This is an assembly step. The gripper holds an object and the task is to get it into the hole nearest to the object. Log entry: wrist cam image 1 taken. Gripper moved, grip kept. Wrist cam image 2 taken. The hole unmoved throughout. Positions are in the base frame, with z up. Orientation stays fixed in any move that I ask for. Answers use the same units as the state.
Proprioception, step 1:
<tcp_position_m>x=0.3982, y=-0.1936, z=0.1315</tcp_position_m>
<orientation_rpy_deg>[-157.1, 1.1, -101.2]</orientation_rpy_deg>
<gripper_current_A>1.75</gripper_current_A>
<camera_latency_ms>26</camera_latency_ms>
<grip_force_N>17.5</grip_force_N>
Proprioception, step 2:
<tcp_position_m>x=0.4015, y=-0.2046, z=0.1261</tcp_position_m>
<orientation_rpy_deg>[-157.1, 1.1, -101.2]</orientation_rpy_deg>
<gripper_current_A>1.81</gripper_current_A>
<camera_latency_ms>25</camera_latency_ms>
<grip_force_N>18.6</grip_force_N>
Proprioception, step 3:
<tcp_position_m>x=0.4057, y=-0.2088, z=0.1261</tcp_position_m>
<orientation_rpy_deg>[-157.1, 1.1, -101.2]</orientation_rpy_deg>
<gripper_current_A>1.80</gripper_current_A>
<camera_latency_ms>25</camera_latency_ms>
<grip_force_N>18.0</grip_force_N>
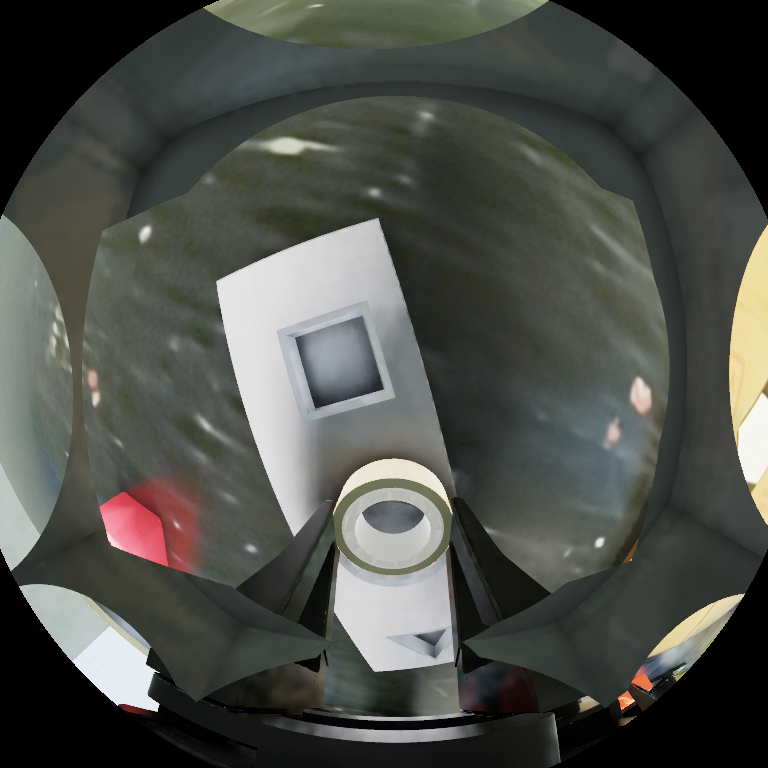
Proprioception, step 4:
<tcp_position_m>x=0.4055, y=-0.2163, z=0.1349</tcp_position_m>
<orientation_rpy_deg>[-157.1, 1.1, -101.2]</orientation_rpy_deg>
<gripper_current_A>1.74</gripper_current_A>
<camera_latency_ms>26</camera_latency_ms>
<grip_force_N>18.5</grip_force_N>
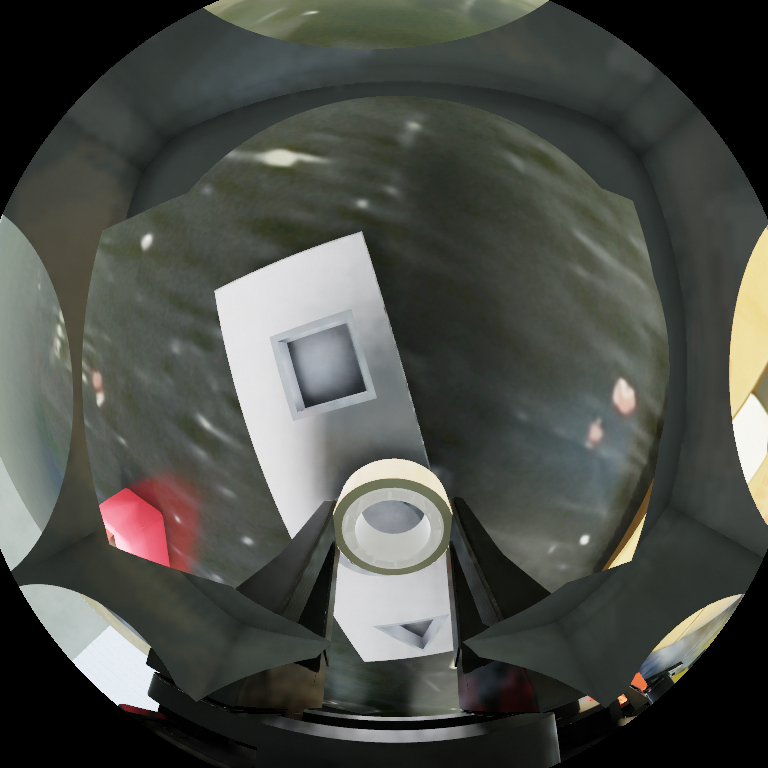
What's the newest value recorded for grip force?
18.5 N
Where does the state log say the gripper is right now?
x=0.4055, y=-0.2163, z=0.1349
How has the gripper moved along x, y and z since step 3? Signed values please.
x=-0.0002, y=-0.0075, z=0.0088
